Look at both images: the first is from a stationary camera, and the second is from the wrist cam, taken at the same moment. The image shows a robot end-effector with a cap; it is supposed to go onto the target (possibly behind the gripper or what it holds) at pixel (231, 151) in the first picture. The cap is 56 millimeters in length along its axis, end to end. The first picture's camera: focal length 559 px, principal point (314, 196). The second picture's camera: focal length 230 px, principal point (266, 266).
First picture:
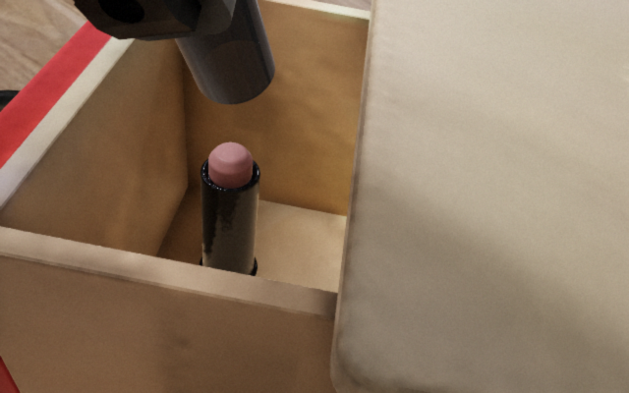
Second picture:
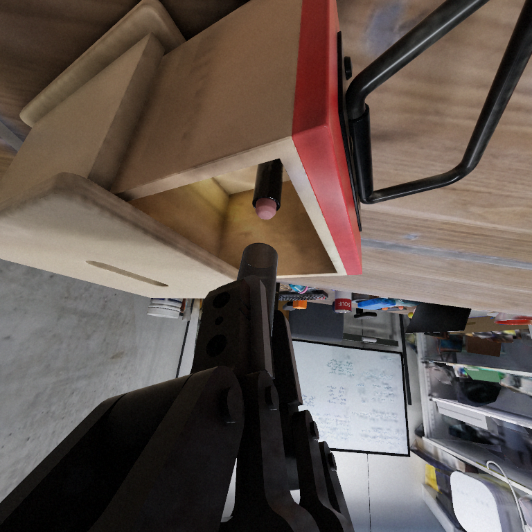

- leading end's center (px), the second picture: (260, 256)
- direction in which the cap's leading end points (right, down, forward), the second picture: [0.09, -0.71, 0.69]
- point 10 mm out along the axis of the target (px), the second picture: (263, 232)
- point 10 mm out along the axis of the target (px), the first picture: (232, 120)
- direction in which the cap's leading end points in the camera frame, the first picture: [0.12, 0.42, 0.90]
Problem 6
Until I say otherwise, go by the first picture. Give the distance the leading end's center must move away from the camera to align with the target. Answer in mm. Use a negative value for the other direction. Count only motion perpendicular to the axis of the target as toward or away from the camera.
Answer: -1
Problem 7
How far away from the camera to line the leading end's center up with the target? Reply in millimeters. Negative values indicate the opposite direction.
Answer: -1
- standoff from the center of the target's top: 24 mm
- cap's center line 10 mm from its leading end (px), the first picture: (224, 42)
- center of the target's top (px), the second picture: (264, 216)
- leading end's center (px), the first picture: (235, 71)
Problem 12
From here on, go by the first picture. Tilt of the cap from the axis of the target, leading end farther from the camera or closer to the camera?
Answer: farther
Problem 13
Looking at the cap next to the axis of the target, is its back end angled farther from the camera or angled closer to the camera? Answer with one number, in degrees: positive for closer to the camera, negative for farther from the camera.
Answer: +19.7
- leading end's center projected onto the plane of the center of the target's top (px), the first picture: (232, 150)
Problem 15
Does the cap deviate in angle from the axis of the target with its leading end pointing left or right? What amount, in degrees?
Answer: 15.4° right
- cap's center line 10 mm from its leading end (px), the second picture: (258, 270)
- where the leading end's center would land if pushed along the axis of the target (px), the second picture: (265, 216)
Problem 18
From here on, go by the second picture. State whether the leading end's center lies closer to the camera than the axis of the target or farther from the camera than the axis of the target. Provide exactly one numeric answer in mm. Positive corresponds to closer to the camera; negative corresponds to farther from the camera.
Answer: -1
